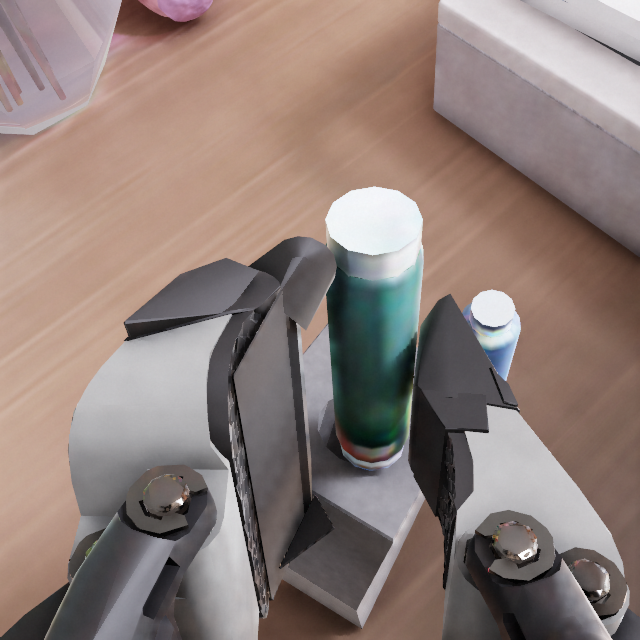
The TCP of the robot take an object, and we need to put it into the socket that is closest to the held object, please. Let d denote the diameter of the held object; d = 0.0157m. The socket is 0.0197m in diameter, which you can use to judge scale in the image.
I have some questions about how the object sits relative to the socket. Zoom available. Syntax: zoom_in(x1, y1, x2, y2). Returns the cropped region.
zoom_in(240, 230, 590, 580)
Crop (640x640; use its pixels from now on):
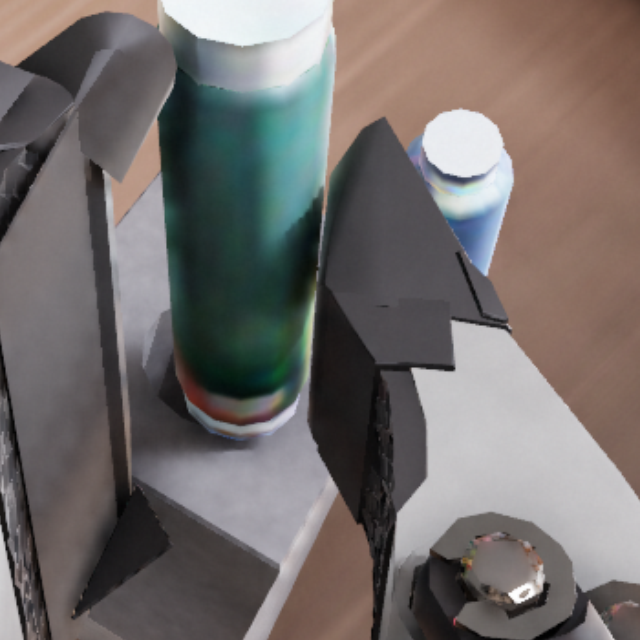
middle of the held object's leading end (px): (241, 386)
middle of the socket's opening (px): (219, 362)
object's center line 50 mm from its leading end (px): (243, 117)
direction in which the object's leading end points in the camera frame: [0.05, 0.62, 0.79]
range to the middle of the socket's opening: 16.8 cm
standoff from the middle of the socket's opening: 3.2 mm
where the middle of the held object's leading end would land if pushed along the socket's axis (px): (235, 400)
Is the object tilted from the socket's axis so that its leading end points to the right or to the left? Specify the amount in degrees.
right, 10°
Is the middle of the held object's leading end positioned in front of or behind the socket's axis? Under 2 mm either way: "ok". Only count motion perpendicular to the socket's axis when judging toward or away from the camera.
in front
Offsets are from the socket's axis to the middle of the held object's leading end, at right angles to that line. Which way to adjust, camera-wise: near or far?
Far.
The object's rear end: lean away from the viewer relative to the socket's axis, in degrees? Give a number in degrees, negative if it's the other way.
-8
